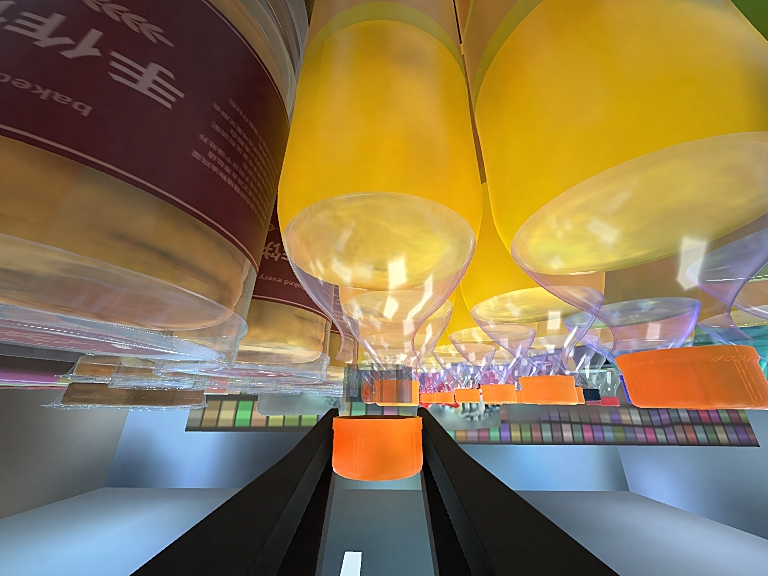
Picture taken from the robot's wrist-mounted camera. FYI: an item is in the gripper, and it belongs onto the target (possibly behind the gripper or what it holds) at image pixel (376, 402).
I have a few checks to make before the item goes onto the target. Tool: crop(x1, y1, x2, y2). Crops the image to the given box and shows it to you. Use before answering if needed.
crop(310, 360, 440, 490)
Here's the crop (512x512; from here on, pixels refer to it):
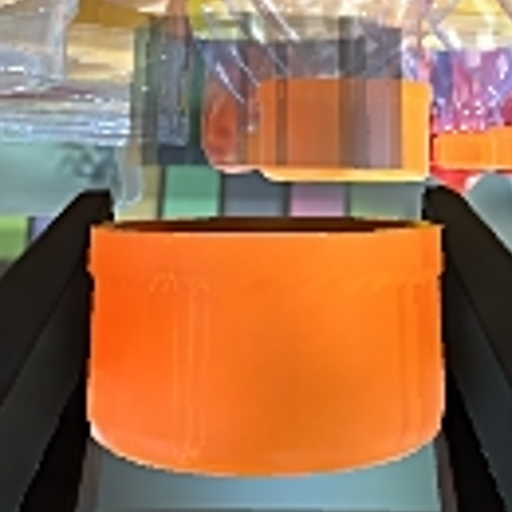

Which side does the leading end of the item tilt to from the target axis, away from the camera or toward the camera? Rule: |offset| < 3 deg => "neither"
neither

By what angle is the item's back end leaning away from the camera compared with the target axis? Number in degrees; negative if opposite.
0

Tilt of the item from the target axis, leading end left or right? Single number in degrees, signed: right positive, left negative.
-1

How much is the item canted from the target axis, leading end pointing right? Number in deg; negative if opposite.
-1
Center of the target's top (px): (262, 167)
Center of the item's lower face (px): (267, 224)
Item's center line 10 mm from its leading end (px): (266, 351)
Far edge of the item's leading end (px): (266, 216)
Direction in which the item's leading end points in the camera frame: [0.00, -0.92, 0.38]
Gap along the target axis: 4.7 mm
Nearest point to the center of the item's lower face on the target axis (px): (261, 223)
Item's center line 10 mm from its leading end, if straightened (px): (264, 351)
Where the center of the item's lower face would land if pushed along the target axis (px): (268, 167)
